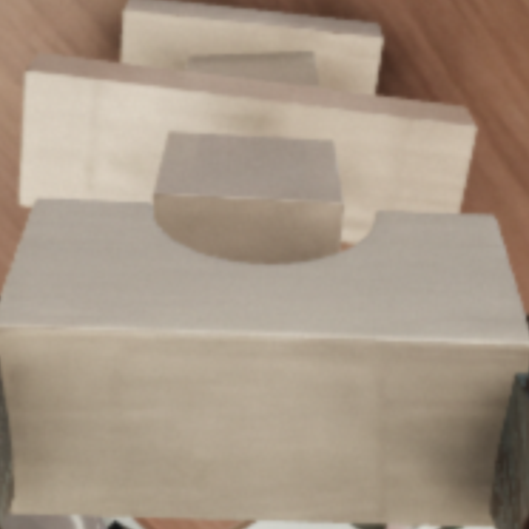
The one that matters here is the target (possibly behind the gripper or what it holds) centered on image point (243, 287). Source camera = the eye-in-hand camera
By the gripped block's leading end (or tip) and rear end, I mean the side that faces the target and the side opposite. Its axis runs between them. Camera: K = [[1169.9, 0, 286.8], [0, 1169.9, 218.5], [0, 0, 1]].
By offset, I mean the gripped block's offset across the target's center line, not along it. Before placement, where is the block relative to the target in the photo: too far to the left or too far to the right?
It's too far to the right.
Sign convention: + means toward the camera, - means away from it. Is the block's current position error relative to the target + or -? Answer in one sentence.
The error is +.
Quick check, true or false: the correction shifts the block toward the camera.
False
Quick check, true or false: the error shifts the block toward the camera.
True
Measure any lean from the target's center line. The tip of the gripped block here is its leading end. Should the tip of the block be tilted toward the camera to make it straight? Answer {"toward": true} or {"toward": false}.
{"toward": false}
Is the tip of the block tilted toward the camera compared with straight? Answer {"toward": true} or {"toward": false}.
{"toward": true}
